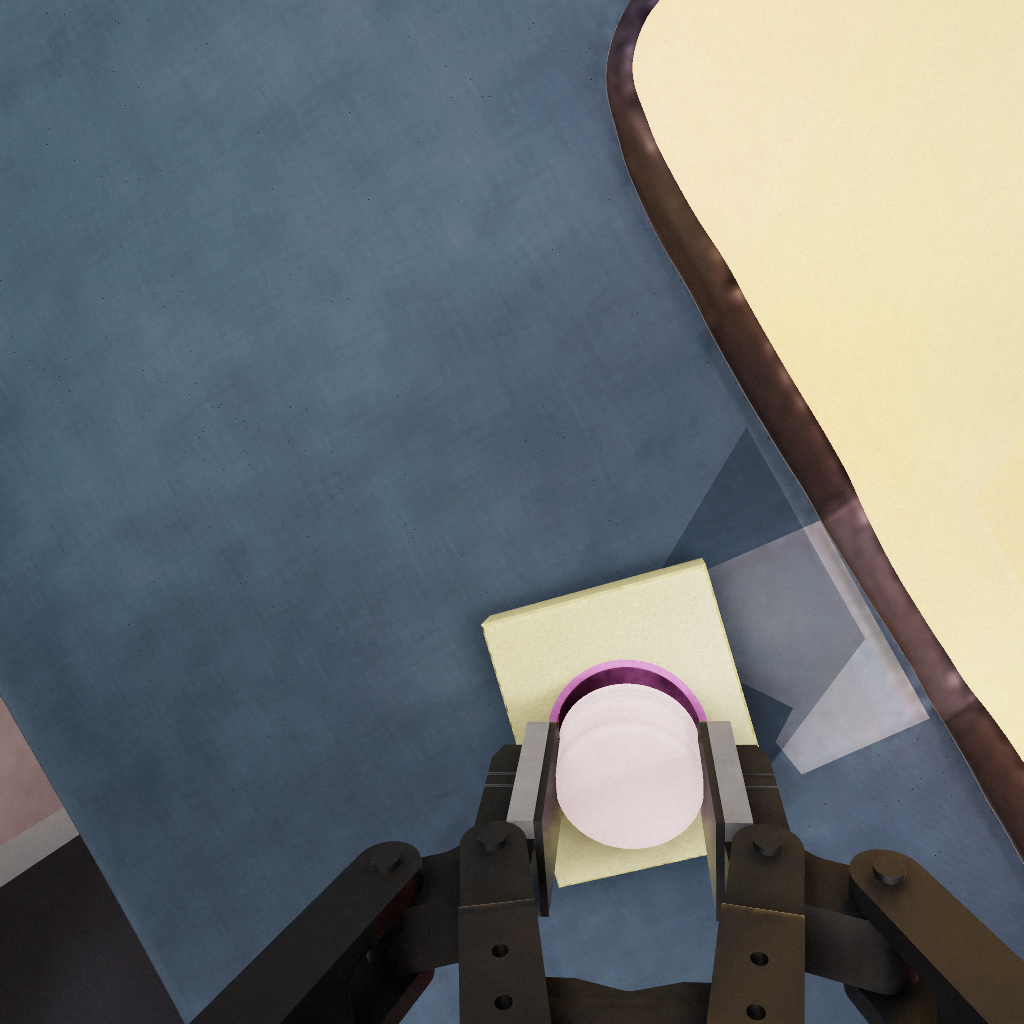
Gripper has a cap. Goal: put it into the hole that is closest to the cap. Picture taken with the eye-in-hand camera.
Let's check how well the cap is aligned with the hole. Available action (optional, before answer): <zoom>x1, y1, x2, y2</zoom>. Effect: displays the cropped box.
<zoom>500, 570, 790, 860</zoom>
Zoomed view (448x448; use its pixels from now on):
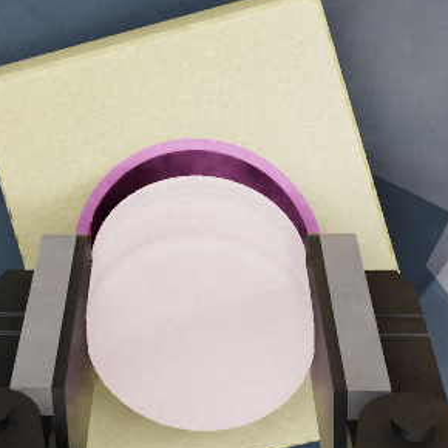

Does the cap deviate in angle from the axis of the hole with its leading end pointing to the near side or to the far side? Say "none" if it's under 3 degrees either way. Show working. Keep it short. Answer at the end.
Leading end at (198,269)
10 mm back along its center line: (198,310)
If it were straight, that would be at (197,292)
The difference has a component of 18.7 px to the far side
At about 6.92 px/mm, that's 18.7 / 6.92 = 2.7 mm
Its back end leans asin(2.7 / 10) = 16° that way, so its leading end points to the near side
Final answer: near side

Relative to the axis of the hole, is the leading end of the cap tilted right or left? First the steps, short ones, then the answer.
Leading end at (198,269)
10 mm back along its center line: (198,310)
If it were straight, that would be at (197,292)
The difference has a component of 2.2 px right
At about 7.14 px/mm, that's 2.2 / 7.14 = 0.3 mm
Its back end leans asin(0.3 / 10) = 2° that way, so its leading end points left
Final answer: left
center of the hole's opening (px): (197,261)
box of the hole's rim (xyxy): [84, 149, 312, 372]
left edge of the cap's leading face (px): (91,263)
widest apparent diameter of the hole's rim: 231 px
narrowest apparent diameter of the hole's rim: 219 px
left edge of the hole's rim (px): (84,252)
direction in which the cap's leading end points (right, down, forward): [0.12, -0.33, 0.94]
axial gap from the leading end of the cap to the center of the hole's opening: 4.8 mm
